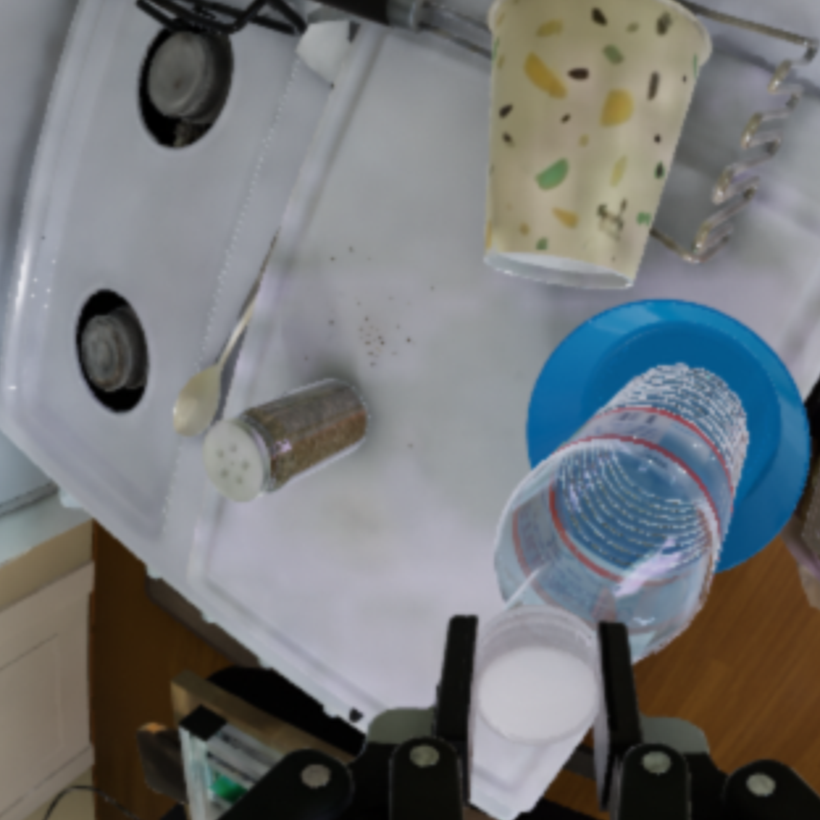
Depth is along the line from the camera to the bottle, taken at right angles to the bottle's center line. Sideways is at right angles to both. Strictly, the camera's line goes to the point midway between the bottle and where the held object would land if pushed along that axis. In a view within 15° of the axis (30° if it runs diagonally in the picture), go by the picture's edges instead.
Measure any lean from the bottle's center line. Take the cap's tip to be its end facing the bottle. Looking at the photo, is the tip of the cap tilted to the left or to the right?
To the left.
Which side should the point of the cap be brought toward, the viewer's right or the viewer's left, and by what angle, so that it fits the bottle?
The viewer's right, 18°
